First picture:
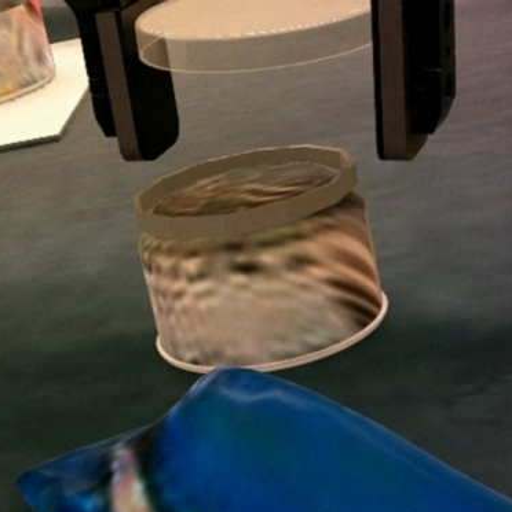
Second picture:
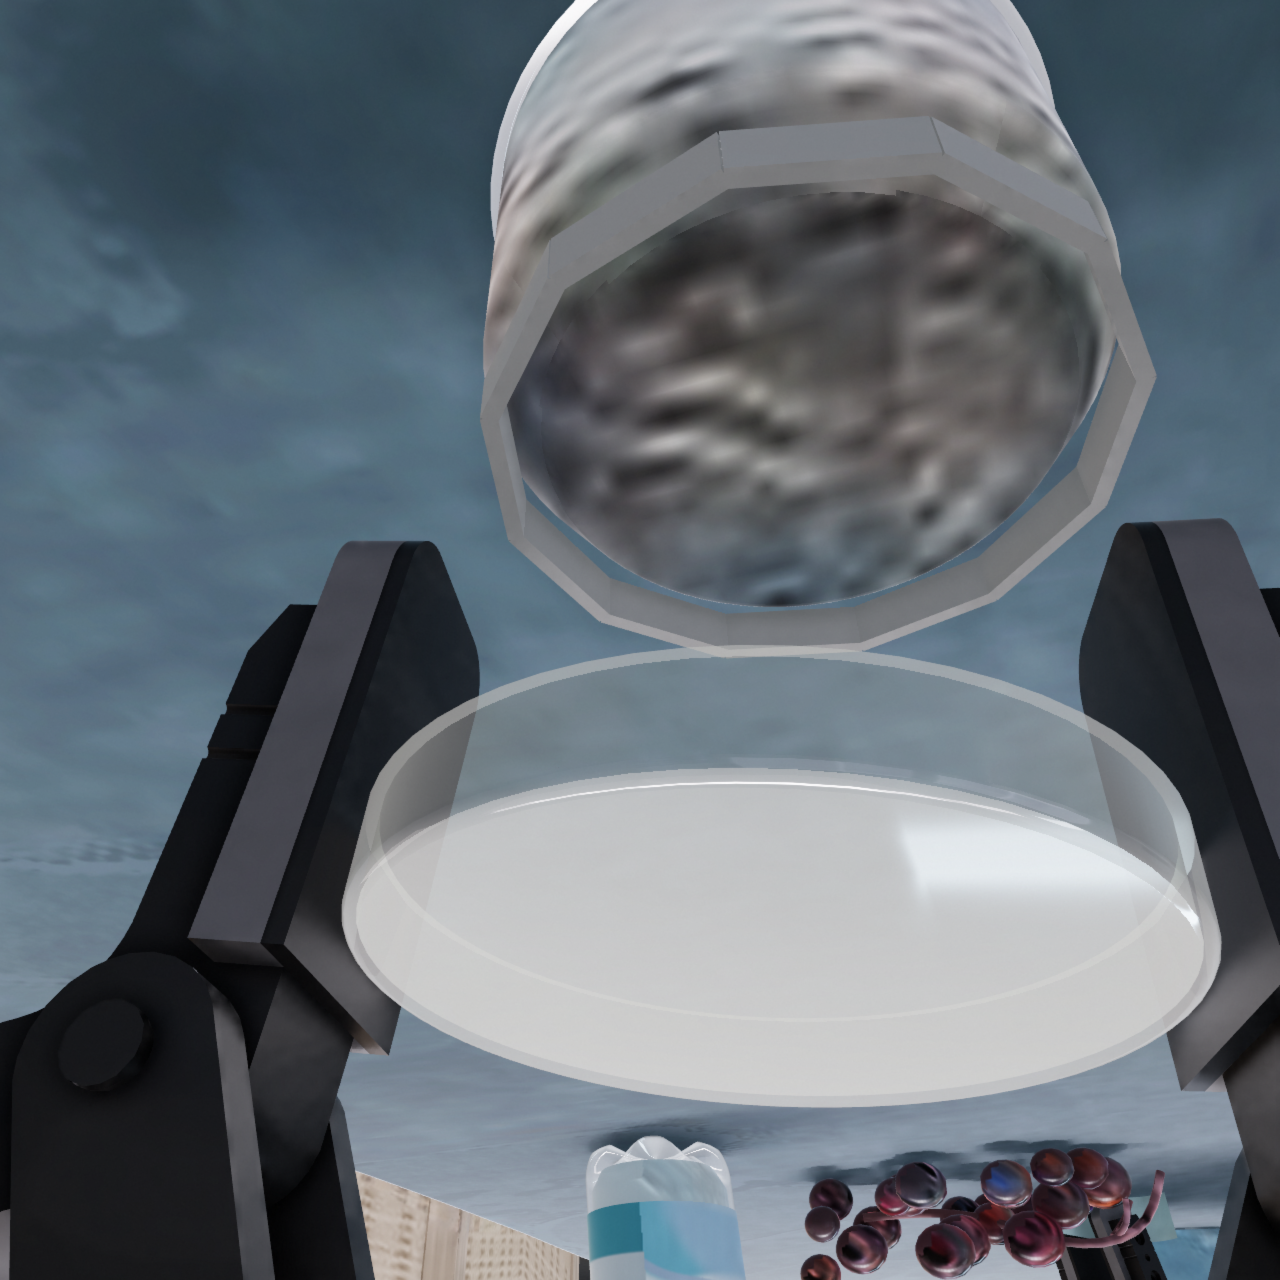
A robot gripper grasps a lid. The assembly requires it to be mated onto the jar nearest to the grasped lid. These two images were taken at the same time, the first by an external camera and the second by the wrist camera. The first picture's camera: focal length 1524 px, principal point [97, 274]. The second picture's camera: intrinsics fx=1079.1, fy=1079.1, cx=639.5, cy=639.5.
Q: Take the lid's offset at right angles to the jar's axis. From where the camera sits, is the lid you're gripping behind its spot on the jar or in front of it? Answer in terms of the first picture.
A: Behind

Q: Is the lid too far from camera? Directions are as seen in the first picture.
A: Yes

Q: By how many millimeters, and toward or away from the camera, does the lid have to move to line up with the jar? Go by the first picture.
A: 10.6 mm toward the camera.

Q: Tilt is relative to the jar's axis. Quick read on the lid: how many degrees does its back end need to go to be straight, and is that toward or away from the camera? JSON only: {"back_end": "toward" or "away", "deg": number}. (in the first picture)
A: {"back_end": "away", "deg": 3}

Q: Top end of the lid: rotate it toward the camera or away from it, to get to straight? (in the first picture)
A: Away

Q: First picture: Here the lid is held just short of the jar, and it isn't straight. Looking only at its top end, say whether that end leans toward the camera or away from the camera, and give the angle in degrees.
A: Toward the camera, 3°

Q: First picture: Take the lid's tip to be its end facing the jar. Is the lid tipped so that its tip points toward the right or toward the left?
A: Its tip points toward the left.

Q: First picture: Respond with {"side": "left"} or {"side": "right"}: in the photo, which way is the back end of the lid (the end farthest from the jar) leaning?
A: {"side": "right"}

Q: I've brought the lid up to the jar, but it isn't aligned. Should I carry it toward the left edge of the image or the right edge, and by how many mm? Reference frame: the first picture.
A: The left edge, 11.7 mm
